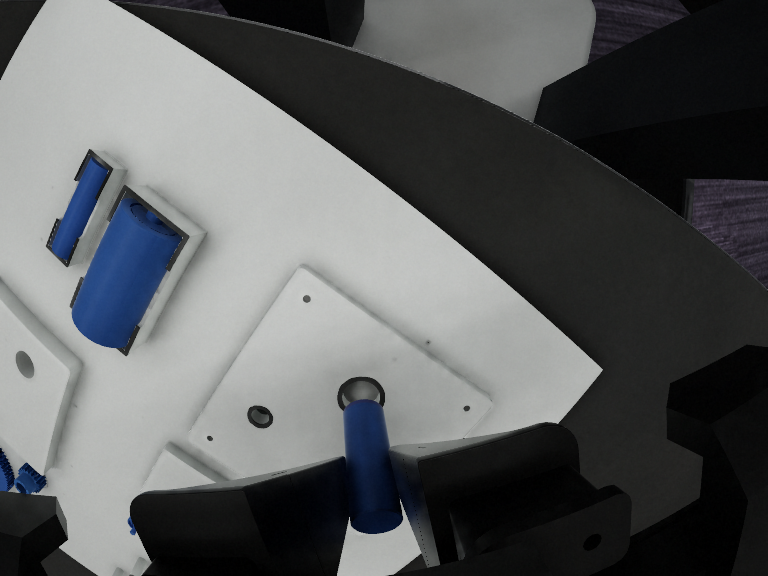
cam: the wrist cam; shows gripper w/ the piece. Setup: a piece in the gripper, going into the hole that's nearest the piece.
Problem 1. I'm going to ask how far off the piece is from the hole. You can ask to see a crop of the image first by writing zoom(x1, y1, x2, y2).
zoom(230, 280, 460, 510)
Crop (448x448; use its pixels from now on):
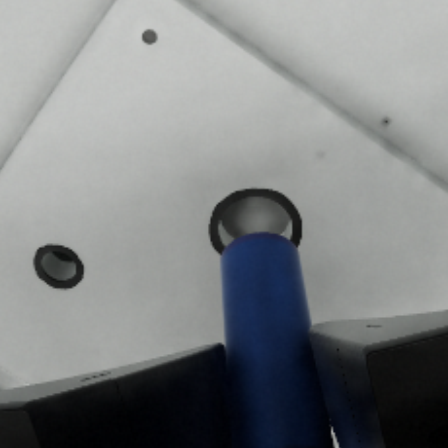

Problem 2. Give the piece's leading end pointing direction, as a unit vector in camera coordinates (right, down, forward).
[-0.12, -0.45, 0.89]

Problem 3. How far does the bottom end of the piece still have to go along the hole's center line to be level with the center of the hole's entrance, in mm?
24 mm

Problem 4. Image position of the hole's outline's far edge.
x=256, y=260

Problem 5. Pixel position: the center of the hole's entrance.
x=255, y=229

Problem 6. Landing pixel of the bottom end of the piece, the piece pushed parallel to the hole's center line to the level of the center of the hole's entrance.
x=257, y=206

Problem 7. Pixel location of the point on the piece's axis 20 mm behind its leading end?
x=269, y=334

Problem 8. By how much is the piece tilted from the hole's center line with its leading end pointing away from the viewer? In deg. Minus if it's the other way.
-14

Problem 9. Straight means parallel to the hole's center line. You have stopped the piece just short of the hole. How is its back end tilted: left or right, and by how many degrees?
Right, 3°

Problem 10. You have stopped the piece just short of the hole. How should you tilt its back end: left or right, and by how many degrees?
Left, 3°

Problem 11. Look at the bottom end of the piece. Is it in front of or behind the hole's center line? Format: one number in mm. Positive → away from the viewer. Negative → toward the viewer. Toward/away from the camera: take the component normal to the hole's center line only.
-6

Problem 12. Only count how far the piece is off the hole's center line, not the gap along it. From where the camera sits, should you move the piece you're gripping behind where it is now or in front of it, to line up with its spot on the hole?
Behind

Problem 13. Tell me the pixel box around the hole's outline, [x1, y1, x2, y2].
[218, 196, 292, 260]
